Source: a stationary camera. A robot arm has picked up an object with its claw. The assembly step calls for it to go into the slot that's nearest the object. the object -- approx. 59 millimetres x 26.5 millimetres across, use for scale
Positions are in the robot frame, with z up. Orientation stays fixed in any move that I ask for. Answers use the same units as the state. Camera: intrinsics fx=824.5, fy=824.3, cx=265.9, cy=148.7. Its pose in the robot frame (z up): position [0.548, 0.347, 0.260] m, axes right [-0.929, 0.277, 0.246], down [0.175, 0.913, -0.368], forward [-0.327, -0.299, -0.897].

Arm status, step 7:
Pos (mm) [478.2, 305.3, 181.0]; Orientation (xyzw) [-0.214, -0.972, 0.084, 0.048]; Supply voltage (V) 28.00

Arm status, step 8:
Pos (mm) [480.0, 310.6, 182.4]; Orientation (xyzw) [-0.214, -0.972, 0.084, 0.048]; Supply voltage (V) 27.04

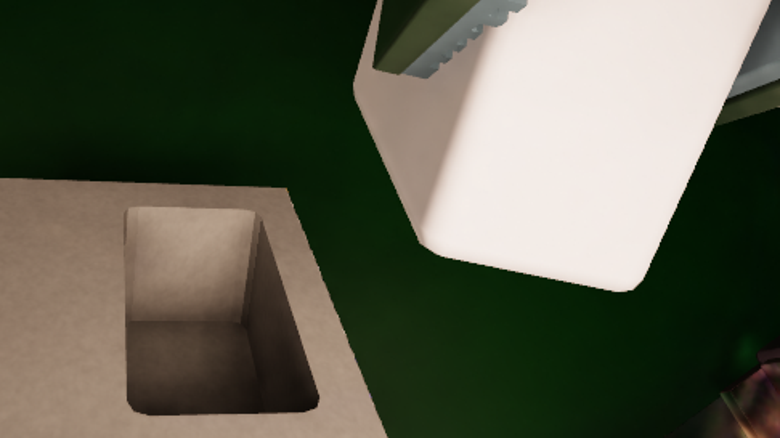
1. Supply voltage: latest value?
27.04 V
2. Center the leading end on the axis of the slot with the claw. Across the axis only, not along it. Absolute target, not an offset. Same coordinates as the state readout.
[505.9, 288.5, 166.8]
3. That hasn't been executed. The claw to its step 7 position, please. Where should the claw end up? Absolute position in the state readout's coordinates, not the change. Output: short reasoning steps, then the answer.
Now at [480.0, 310.6, 182.4]
Move by [-1.8, -5.3, -1.4]
x: 480.0 - 1.8 = 478.2
y: 310.6 - 5.3 = 305.3
z: 182.4 - 1.4 = 181.0
=> [478.2, 305.3, 181.0]
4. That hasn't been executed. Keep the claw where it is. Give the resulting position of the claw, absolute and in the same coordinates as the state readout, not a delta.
[480.0, 310.6, 182.4]
